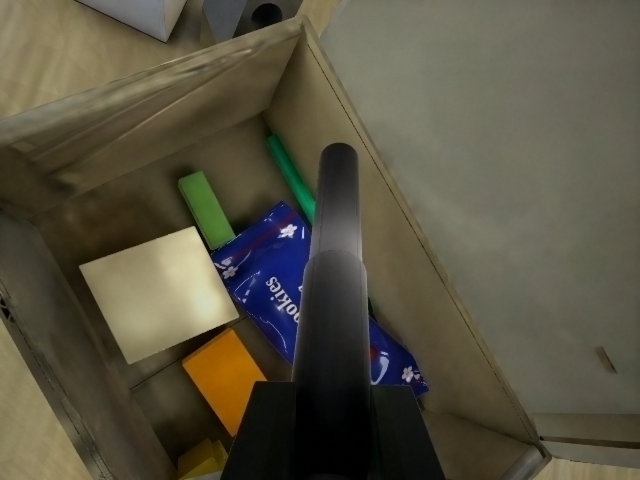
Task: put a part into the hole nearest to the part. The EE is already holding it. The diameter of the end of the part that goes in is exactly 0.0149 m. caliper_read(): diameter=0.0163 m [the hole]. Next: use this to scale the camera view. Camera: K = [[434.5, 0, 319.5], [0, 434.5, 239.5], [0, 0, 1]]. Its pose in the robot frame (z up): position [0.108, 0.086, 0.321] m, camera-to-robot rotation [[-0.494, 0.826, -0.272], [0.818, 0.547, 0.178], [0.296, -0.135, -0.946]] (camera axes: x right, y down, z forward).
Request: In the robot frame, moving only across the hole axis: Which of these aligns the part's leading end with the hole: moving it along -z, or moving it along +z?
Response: -z
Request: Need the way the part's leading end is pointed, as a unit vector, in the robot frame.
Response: [-0.76, -0.16, -0.63]
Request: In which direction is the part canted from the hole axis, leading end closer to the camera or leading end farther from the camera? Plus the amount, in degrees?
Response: farther, 30.9°
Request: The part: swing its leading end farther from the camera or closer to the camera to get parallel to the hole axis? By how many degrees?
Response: closer, 30.9°
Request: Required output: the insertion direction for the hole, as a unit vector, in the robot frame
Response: [-0.63, -0.67, -0.39]
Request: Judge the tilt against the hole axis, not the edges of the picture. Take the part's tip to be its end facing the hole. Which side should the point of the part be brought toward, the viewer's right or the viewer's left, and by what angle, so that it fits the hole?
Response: The viewer's left, 13.2°
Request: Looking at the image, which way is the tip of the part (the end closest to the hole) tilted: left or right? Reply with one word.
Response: right
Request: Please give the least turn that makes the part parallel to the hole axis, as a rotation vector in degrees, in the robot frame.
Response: [-22, 7, 24]
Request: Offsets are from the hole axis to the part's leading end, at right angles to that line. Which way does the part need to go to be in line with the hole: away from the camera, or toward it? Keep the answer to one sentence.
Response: It needs to go away from the camera.
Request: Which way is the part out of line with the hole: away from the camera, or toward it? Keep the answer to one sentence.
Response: It is out of line toward the camera.
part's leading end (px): [339, 159]
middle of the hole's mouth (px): [266, 18]
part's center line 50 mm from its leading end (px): [336, 240]
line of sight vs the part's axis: 28.4°
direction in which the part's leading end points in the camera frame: [0.05, -0.63, 0.78]
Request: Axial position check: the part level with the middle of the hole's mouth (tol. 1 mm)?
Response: no
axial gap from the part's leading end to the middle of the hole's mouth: 100.2 mm
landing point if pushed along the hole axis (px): [263, 2]
